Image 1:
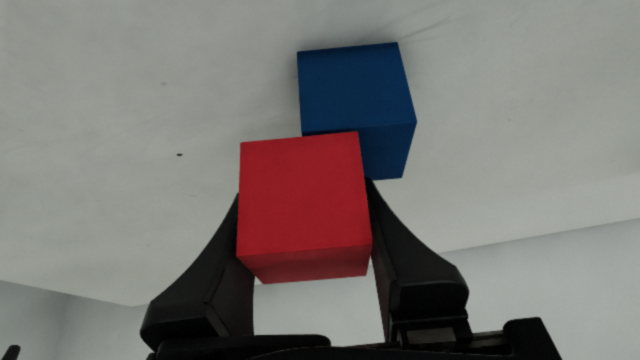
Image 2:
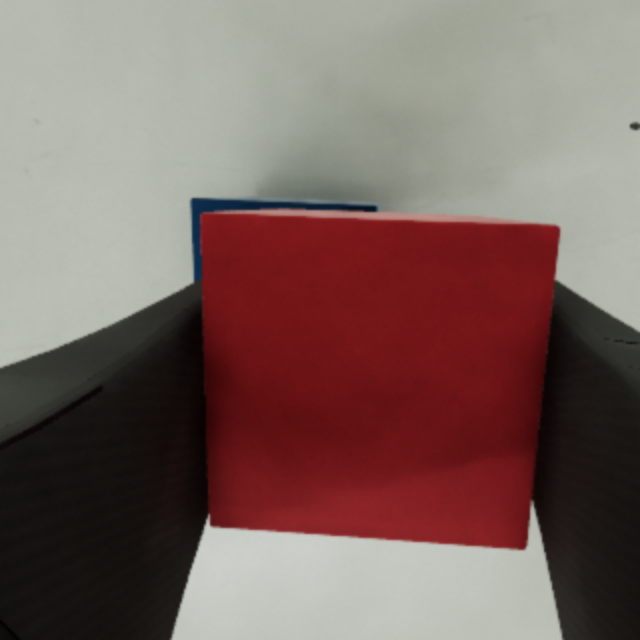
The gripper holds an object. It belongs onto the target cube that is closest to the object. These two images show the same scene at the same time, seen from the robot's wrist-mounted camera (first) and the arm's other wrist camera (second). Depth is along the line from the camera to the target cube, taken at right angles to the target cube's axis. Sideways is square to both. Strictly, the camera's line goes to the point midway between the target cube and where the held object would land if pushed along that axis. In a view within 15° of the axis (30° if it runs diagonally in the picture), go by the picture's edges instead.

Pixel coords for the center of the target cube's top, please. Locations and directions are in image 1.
[357, 158]

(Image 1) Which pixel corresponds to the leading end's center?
[304, 164]

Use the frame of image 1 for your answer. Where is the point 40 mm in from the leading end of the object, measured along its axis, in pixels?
[308, 245]

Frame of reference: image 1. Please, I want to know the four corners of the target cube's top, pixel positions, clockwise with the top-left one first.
[300, 132], [418, 121], [402, 179], [310, 187]

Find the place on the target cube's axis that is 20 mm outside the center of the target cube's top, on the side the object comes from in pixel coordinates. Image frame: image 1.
[362, 195]

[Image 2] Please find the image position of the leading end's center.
[376, 306]

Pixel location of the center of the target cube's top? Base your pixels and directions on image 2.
[282, 294]

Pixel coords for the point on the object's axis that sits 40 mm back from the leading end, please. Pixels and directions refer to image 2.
[372, 363]

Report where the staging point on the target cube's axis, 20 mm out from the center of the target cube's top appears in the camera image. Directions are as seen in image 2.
[259, 315]

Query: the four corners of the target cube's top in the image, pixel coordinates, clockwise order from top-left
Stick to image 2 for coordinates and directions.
[188, 196], [378, 204], [370, 385], [195, 374]

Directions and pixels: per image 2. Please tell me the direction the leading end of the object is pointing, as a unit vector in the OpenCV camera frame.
[0.05, -0.15, 0.99]

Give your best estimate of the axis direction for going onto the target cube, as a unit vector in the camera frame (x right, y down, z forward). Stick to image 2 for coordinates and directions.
[0.06, -0.18, 0.98]

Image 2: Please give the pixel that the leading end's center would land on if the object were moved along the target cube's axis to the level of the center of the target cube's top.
[376, 305]

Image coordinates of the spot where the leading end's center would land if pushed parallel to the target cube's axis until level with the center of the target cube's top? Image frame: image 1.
[304, 161]

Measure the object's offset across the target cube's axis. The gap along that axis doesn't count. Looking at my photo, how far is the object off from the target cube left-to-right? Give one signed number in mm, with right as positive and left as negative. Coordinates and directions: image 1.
-25.9 mm

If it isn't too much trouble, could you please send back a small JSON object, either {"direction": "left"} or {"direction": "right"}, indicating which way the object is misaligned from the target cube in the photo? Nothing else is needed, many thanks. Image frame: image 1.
{"direction": "left"}

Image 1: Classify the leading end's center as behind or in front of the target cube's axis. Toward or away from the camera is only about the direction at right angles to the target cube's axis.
in front

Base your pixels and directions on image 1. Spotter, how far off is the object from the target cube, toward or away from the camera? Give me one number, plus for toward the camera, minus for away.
+2.2 mm

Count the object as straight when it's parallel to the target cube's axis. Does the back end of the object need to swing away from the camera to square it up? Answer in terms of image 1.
No

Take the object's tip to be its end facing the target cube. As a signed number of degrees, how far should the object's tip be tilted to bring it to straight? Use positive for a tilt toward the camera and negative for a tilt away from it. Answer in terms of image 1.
-2°

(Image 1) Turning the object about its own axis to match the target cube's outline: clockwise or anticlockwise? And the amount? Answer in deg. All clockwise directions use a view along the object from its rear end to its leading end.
0 degrees

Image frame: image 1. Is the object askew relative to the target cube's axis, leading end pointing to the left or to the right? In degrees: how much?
0 degrees
